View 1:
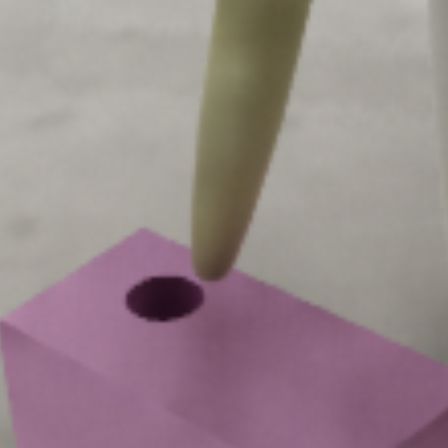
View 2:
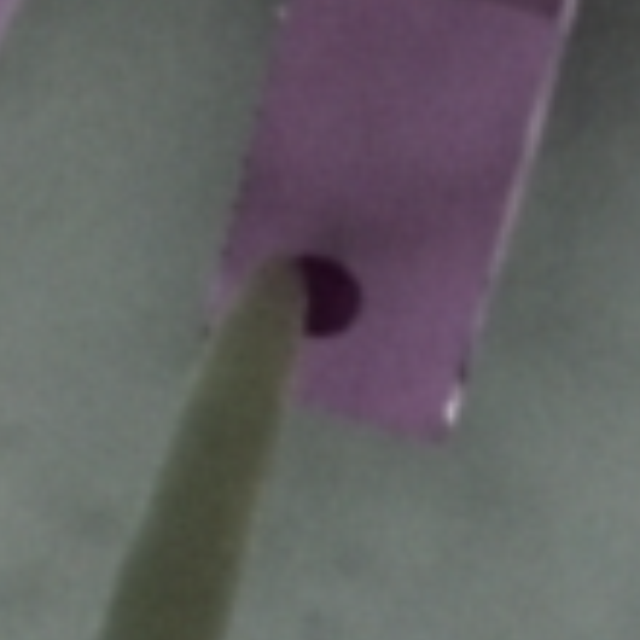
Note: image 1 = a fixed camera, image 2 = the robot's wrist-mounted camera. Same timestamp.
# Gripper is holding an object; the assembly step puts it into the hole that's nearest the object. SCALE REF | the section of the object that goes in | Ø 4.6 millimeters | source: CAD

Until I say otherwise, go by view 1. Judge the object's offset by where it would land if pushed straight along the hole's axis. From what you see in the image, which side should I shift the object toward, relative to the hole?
The left

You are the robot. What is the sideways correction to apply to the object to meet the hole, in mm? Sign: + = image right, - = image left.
-3.1 mm

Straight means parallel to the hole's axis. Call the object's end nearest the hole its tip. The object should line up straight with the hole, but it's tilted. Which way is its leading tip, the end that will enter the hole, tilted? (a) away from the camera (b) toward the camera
a

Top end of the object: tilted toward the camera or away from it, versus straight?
Toward

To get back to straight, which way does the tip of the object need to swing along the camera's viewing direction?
Toward the camera

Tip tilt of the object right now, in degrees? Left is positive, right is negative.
+10°

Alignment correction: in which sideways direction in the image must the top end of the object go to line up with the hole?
Left

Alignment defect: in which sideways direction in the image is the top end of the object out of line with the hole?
Right
